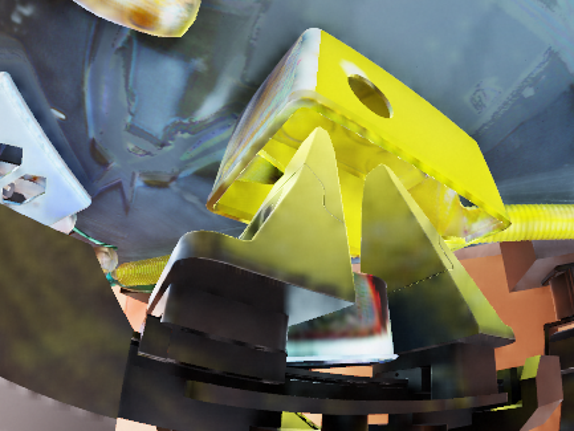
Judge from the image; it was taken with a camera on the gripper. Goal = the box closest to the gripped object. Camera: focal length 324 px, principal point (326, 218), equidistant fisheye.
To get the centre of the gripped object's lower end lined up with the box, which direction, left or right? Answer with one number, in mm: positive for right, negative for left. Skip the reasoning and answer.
17
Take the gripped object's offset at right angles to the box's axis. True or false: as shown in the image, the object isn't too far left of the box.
False
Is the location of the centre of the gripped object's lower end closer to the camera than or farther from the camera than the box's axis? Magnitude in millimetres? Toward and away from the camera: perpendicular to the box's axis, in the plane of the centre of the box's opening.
Closer, 11 mm
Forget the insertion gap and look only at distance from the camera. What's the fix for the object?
Move it away from the camera.
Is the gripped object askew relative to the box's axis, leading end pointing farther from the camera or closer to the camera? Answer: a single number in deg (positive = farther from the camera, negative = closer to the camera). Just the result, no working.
1
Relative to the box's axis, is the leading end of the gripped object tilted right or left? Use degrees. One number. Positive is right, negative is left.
-3
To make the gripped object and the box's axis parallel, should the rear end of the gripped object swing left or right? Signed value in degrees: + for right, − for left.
-3
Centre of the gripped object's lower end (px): (324, 293)
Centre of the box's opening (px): (373, 217)
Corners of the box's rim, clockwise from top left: (297, 102), (506, 225), (405, 268), (212, 209)
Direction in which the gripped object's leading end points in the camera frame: [-0.05, -0.87, 0.49]
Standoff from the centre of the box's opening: 32 mm
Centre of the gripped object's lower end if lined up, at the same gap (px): (378, 300)
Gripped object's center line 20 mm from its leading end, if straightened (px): (324, 357)
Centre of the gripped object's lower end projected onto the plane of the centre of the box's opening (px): (325, 204)
